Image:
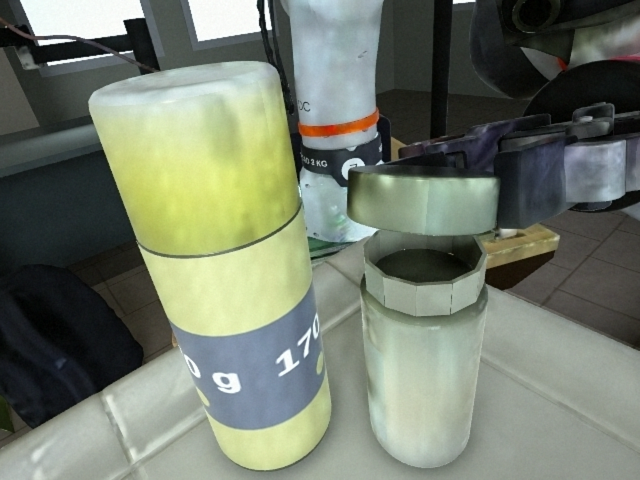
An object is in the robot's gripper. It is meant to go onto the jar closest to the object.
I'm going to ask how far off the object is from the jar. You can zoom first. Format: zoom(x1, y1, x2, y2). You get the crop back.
zoom(300, 60, 550, 310)
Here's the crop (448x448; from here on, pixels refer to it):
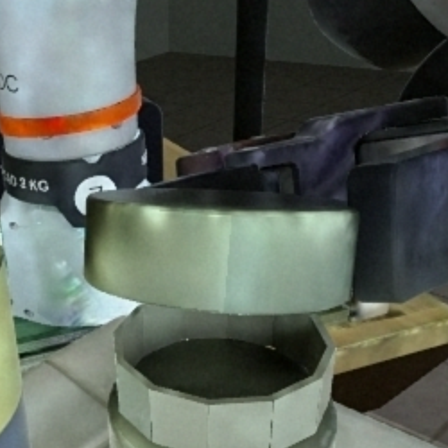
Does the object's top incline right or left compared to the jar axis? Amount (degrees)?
Right, 4 degrees
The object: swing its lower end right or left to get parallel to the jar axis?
Right
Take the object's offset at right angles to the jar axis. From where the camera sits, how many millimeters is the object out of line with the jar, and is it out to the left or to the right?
1.5 mm, to the left
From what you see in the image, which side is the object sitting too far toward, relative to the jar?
The left
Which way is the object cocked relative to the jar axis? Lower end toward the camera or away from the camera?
Toward
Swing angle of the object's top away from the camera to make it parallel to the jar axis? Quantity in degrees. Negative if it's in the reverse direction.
-18
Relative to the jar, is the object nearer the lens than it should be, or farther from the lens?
Nearer
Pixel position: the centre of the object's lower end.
[211, 283]
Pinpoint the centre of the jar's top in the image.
[218, 338]
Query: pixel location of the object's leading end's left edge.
[81, 275]
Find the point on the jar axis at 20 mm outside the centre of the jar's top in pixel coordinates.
[221, 236]
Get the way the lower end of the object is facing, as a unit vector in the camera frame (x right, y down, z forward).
[-0.02, 0.97, 0.26]
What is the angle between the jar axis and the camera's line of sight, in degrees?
57 degrees
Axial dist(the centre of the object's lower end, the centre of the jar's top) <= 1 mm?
No
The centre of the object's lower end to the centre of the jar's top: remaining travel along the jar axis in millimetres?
12.1 mm
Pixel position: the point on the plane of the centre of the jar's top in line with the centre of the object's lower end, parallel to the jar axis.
[210, 343]
